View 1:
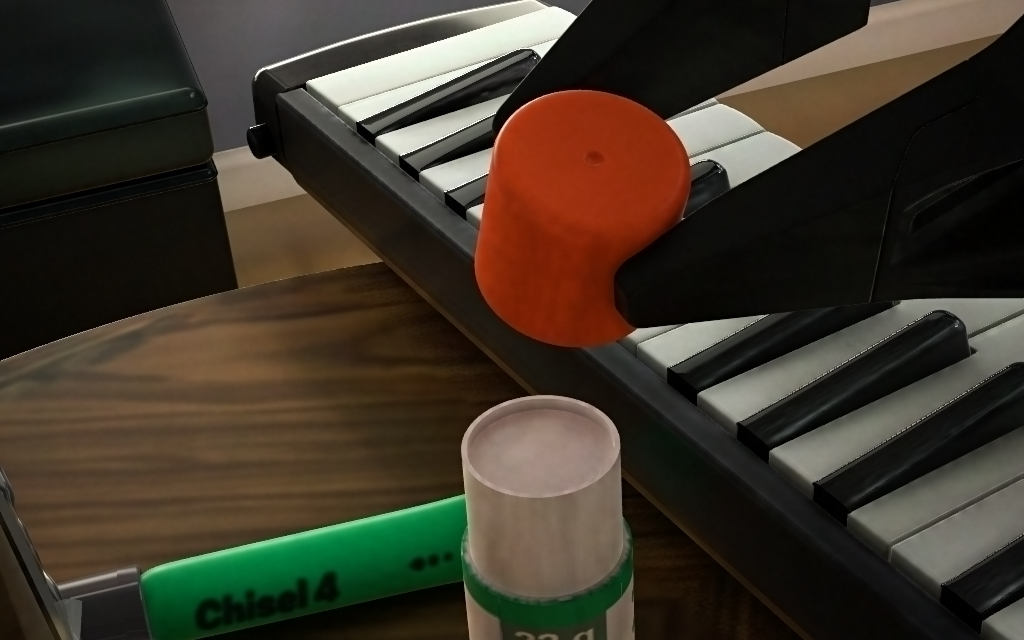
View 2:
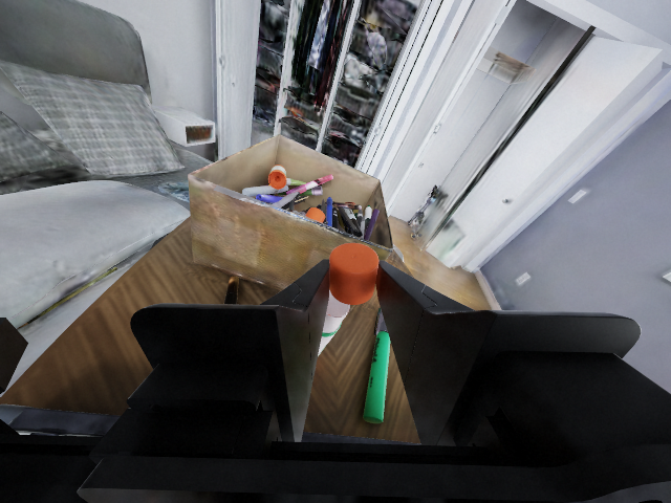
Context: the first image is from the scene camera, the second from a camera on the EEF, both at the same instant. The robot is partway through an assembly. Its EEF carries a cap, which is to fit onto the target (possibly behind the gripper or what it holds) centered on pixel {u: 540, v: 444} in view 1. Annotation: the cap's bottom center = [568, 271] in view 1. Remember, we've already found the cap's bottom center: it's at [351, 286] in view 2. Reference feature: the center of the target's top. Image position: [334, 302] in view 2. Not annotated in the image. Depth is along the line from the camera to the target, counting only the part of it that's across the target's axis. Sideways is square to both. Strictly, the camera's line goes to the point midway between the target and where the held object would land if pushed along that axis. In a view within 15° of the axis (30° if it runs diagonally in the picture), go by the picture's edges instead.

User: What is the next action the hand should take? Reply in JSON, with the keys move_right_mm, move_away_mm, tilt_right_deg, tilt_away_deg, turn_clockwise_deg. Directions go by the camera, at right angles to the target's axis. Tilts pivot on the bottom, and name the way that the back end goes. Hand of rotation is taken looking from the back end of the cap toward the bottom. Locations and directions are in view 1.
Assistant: {"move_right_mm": -5.2, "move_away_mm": -4.5, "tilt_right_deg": -9, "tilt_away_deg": 18, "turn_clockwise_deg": 0}
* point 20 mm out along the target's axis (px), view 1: [533, 332]
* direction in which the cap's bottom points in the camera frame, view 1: [-0.11, 0.59, 0.80]
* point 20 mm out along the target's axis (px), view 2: [345, 284]
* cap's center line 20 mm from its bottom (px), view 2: [353, 260]
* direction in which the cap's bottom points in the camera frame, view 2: [0.00, 0.79, 0.62]
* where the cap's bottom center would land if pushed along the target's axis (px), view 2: [335, 311]
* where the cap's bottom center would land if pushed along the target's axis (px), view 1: [575, 422]
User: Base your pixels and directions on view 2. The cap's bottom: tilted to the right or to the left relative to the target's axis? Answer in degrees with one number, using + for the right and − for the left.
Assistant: 19
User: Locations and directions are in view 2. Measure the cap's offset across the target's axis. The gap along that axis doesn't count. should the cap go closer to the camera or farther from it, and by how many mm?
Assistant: farther from the camera, 5.7 mm
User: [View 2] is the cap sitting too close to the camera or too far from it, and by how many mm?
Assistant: too close to the camera, 5.7 mm
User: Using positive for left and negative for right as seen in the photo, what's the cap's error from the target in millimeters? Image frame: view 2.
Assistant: -3.9 mm
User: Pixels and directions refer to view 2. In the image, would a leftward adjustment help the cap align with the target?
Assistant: Yes
